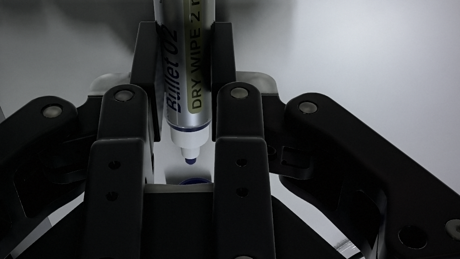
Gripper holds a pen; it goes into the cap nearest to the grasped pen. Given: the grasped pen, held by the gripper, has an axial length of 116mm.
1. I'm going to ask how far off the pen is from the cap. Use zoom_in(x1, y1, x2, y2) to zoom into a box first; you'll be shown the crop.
zoom_in(140, 90, 300, 250)
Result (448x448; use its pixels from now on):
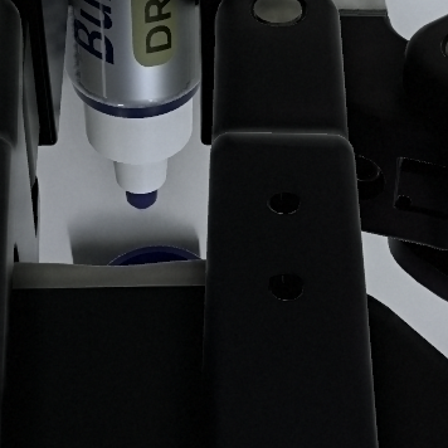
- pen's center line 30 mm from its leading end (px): [135, 47]
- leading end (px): [142, 211]
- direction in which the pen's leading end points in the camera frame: [-0.02, 0.75, 0.66]
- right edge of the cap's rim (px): [204, 281]
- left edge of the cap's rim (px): [102, 296]
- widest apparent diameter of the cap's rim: 103 px
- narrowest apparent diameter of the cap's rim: 76 px
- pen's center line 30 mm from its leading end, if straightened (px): [119, 48]
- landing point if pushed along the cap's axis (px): [153, 291]
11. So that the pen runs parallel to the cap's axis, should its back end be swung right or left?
left
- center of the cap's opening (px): [153, 289]
